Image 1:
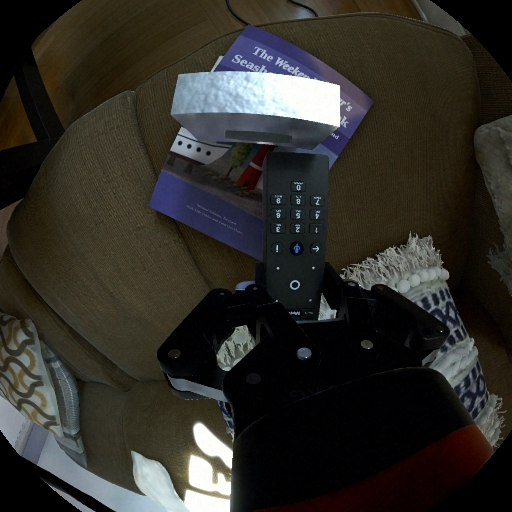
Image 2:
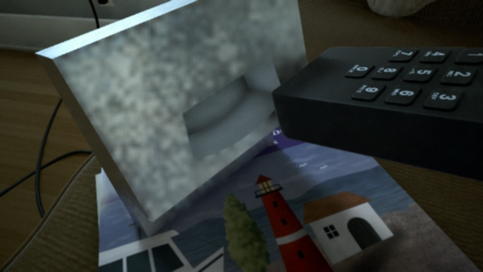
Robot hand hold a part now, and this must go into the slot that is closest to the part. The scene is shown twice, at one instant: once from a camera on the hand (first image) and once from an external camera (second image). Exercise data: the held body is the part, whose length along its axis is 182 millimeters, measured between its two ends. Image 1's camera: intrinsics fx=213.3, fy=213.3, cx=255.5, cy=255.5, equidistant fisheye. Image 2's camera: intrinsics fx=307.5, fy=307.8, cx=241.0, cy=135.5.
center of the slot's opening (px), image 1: x=258, y=136
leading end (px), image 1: x=295, y=154
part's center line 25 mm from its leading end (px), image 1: x=295, y=188
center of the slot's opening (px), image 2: x=238, y=109
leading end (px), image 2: x=304, y=92
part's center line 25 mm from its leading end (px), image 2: x=363, y=98
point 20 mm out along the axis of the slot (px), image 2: x=276, y=121
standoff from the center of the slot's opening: 8.9 mm
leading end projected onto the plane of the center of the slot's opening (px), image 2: x=288, y=89
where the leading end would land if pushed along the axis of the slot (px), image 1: x=296, y=143

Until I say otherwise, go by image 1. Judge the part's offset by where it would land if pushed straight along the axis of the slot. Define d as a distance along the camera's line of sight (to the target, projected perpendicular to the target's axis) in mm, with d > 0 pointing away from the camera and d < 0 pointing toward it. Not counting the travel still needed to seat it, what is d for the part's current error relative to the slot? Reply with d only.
7.2

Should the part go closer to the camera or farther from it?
Closer

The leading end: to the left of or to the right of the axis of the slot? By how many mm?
right, 27.5 mm

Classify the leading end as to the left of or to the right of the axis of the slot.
right

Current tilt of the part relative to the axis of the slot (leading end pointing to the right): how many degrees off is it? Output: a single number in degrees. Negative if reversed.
-5

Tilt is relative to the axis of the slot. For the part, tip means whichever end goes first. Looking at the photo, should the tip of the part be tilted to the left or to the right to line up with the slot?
To the right.

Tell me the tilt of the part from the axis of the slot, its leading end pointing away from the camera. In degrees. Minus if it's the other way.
0

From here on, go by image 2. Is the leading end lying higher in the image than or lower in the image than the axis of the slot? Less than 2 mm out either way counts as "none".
higher
